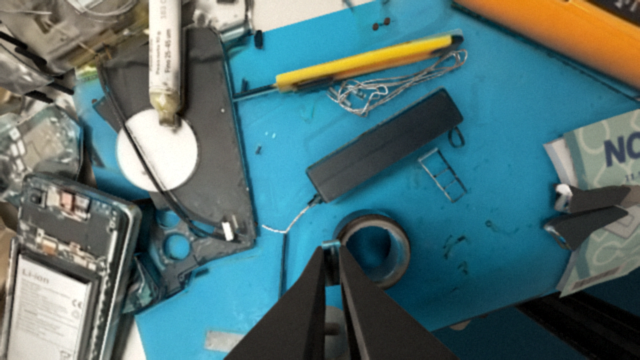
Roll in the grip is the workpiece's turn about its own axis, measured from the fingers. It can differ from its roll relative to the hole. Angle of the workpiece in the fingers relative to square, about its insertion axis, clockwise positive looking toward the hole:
-7°

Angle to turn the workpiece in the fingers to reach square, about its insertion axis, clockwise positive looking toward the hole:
+7°

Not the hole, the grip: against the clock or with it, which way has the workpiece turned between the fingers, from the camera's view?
against

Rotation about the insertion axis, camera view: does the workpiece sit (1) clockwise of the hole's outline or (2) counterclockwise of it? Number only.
2

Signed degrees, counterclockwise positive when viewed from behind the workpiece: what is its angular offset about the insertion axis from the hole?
+7

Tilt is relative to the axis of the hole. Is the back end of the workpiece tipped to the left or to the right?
left

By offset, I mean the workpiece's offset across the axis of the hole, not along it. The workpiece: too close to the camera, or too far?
Too far

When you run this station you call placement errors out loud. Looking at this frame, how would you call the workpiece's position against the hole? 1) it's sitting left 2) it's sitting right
2
